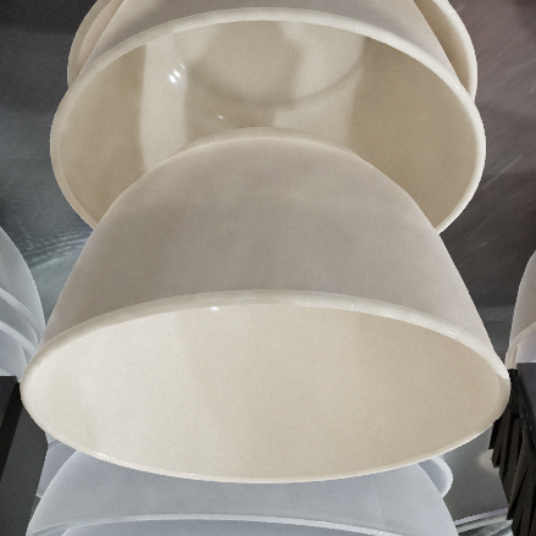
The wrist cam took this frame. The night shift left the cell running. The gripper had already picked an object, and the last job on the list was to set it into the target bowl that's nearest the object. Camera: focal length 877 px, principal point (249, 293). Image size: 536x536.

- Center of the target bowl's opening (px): (266, 178)
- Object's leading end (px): (263, 200)
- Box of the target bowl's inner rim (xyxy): [60, 21, 477, 281]
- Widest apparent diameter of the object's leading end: 233 px
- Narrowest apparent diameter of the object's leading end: 134 px
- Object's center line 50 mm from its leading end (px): (264, 414)
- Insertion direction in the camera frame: [0.02, -0.87, 0.50]
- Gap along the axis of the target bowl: 0.002 m
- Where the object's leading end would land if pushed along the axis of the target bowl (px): (263, 193)

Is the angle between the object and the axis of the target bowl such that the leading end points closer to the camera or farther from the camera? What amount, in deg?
Closer, 1°

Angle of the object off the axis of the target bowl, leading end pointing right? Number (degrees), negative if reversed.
-1

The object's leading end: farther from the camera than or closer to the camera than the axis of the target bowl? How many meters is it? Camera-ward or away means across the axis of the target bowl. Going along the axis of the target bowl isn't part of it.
Farther, 0.006 m

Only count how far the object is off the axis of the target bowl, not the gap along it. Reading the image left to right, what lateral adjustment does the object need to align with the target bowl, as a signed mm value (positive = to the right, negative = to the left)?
+1 mm

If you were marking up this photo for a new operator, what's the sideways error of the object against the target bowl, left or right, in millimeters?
Left, 1 mm
